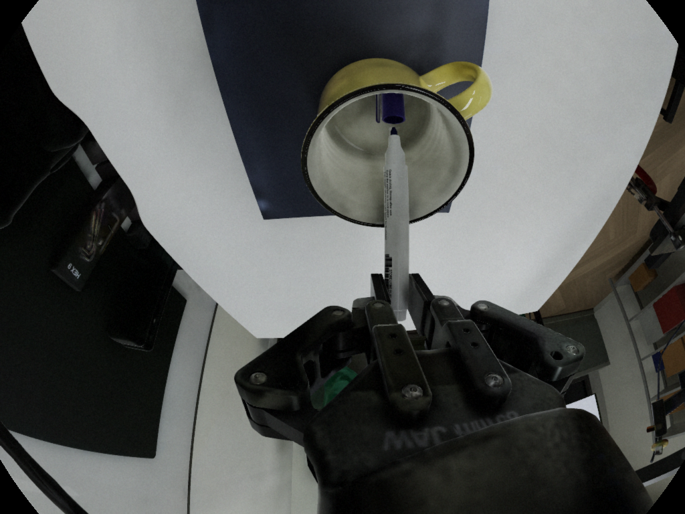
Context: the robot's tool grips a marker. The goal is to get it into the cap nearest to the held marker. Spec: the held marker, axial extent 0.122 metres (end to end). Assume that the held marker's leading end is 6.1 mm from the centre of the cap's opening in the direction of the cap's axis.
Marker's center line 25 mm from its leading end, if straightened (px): [394, 163]
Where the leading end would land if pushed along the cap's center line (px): [393, 118]
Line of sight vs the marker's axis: 62 degrees
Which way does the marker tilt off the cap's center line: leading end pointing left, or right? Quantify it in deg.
Left, 1 degree
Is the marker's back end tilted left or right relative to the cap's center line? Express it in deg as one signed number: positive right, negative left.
1
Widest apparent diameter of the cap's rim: 20 px
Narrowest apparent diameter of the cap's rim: 8 px
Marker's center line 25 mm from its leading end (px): [395, 161]
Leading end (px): [393, 127]
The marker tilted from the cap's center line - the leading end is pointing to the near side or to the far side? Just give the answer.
Far side
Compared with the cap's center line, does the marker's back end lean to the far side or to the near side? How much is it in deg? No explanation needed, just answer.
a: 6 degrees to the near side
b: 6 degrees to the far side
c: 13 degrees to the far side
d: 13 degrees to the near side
a
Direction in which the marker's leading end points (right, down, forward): [0.01, -1.00, 0.02]
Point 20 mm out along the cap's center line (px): [394, 147]
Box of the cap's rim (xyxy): [383, 115, 403, 123]
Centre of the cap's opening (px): [393, 119]
